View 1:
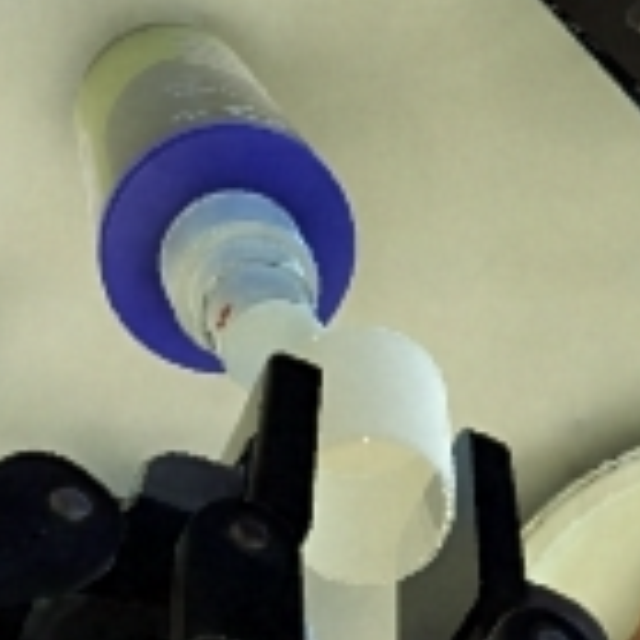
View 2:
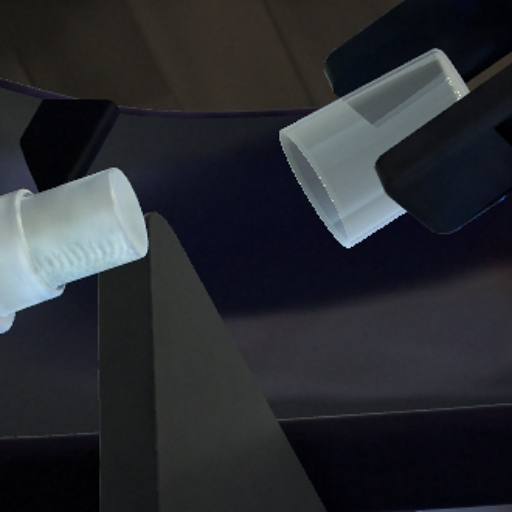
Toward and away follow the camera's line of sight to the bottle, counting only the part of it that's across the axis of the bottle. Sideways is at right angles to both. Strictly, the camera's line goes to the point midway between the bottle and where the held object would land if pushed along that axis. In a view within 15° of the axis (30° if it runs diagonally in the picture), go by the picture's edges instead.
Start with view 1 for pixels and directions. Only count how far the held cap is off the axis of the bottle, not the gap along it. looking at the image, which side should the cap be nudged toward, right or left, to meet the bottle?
left
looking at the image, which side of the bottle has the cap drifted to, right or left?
right
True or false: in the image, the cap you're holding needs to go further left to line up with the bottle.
True
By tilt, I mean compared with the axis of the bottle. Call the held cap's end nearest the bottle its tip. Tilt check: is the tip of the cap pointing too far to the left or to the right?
right
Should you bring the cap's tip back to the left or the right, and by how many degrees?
The left, 10°
